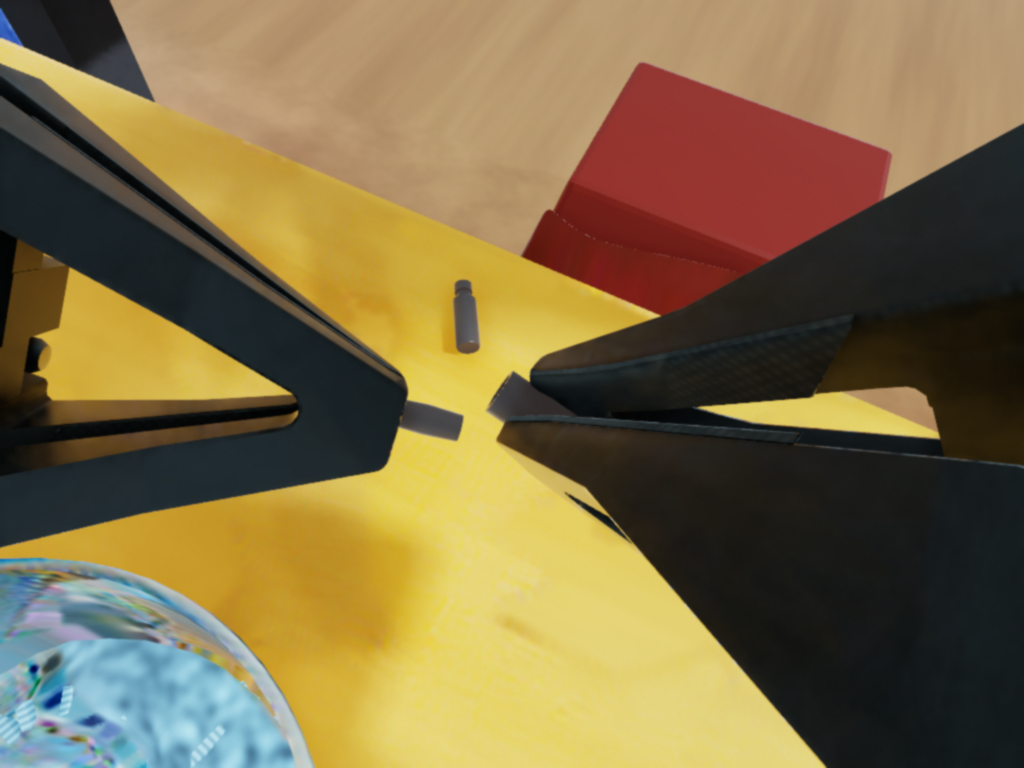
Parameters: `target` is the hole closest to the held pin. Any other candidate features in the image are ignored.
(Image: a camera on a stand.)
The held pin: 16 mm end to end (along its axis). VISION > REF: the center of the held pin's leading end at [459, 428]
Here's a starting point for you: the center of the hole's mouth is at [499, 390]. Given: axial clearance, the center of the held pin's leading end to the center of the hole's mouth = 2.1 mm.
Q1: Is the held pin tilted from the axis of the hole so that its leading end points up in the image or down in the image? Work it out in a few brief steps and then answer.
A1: Leading end at [459, 428]
10 mm back along its center line: [401, 413]
If it were straight, that would be at [409, 394]
The difference has a component of 19.7 px down in the image
At about 6.09 px/mm, that's 19.7 / 6.09 = 3.2 mm
Its rear end leans asin(3.2 / 10) = 19° that way, so its leading end points up in the image
Answer: up

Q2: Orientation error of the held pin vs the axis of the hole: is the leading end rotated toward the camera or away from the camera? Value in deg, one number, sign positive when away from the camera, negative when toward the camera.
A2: 5

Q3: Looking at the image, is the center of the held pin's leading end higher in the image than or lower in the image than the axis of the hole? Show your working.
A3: Leading end at [459, 428], hole at [499, 390]
Gap along the axis ≈ 2.1 mm
Pushed straight in, it lands at [470, 435]
Its miss has a component of 52.8 px down in the image
Scale that way ≈ 5.92 px/mm
Offset = 52.8 / 5.92 = 8.9 mm
Answer: lower

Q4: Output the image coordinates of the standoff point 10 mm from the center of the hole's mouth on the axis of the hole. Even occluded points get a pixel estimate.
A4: [450, 357]

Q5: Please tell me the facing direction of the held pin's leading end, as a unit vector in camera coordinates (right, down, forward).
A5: [0.95, 0.26, 0.17]

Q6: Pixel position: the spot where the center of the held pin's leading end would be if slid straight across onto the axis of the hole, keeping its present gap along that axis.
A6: [489, 384]

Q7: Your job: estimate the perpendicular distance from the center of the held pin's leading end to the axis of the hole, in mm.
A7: 9.1

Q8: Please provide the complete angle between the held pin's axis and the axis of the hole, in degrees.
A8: 19
